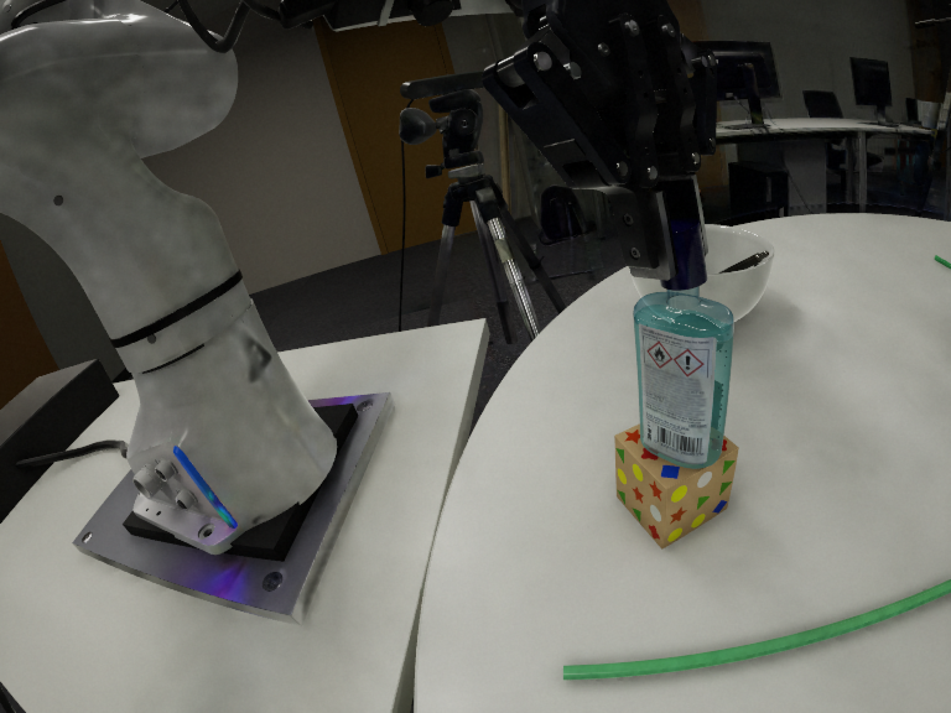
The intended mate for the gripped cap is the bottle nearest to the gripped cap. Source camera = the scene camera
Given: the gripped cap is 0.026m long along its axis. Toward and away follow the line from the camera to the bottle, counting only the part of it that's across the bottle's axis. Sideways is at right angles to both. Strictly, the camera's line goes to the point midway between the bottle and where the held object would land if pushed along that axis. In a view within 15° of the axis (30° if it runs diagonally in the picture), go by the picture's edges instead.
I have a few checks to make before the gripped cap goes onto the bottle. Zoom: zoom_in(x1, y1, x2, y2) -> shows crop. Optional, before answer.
zoom_in(600, 200, 750, 350)
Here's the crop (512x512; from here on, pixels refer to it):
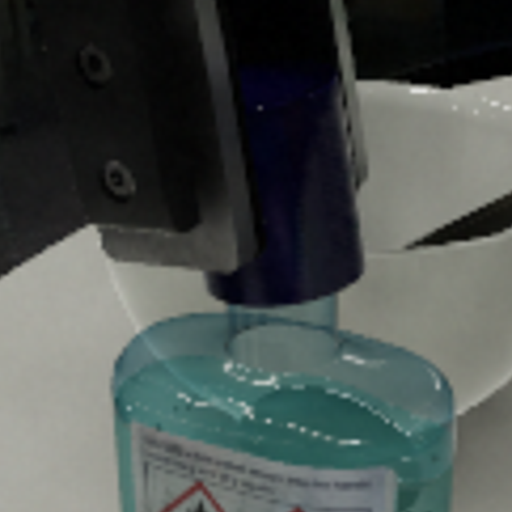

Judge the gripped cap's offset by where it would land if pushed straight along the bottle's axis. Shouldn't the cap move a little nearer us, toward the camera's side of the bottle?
Yes

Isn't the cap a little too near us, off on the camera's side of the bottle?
No

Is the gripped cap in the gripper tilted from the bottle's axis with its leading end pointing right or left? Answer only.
Right

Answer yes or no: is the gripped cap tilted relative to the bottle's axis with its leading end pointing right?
Yes
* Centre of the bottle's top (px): [284, 346]
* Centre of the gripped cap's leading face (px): [286, 274]
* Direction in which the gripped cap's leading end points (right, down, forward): [0.33, 0.86, 0.40]
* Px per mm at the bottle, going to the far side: 3.2
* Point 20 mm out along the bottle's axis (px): [278, 205]
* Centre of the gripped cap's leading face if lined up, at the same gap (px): [282, 280]
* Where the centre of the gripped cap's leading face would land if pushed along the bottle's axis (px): [288, 339]
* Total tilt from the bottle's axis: 7°
